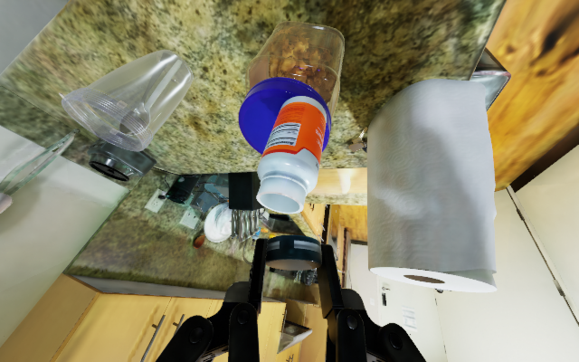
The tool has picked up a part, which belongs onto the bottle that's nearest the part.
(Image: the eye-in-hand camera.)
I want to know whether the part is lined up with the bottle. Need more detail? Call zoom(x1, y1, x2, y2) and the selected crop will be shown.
zoom(190, 160, 360, 330)
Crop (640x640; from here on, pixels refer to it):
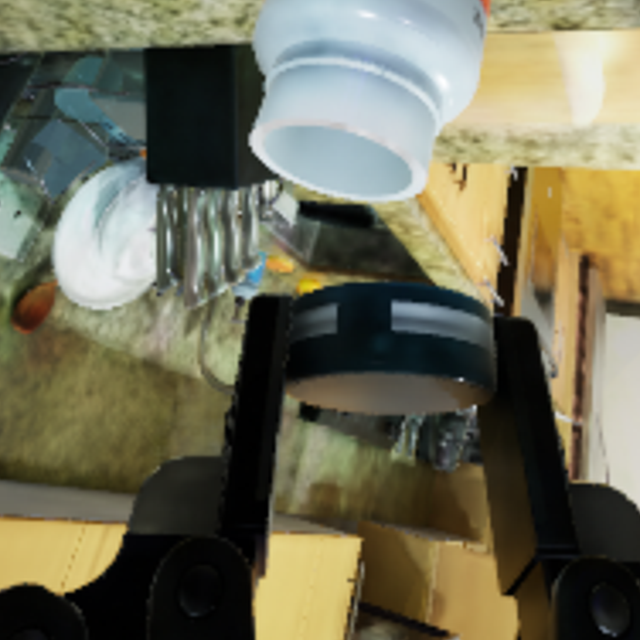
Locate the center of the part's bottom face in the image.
[388, 315]
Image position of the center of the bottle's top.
[337, 164]
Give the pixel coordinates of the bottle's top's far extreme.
[334, 196]
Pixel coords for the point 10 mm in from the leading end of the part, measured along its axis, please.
[387, 372]
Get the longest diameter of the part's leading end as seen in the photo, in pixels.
204
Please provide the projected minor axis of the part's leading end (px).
64
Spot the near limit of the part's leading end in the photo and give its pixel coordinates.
[401, 280]
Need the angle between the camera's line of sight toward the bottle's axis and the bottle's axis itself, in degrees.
67.0
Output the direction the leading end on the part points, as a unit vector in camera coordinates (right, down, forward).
[0.03, -0.80, 0.60]
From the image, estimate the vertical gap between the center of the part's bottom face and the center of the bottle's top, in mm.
24.4
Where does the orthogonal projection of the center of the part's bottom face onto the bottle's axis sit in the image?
[304, 284]
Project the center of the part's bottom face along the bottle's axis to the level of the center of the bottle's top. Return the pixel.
[412, 197]
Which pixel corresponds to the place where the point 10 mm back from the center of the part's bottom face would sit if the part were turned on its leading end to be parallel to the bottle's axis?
[377, 371]
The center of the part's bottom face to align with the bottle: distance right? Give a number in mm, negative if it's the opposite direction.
-16.5
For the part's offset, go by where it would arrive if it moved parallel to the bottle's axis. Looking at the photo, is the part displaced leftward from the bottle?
No
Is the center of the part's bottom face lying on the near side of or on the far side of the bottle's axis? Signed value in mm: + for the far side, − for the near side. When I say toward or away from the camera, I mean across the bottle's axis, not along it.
+7.9
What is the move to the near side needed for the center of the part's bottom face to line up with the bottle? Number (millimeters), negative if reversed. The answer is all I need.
+7.9
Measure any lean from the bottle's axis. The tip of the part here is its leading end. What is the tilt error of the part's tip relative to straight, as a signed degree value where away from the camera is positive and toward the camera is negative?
+6.1°
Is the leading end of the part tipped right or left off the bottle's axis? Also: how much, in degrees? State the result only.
10.2° left
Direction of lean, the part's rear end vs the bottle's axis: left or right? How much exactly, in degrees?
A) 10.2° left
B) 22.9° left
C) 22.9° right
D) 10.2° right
D
